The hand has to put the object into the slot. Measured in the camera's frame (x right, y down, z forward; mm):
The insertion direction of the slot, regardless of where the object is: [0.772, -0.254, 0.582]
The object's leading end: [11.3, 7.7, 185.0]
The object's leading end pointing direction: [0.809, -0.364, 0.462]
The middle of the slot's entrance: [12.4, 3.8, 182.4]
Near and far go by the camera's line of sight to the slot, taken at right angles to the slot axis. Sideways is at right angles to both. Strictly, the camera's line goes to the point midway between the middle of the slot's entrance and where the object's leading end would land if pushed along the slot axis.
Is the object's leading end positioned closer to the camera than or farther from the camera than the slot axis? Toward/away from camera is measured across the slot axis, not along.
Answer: Farther
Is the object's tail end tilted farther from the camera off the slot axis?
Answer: Yes
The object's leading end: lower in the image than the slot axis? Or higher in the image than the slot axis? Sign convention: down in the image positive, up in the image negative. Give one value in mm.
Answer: 3.1
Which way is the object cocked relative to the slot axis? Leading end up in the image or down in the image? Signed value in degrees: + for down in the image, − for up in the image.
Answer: -5
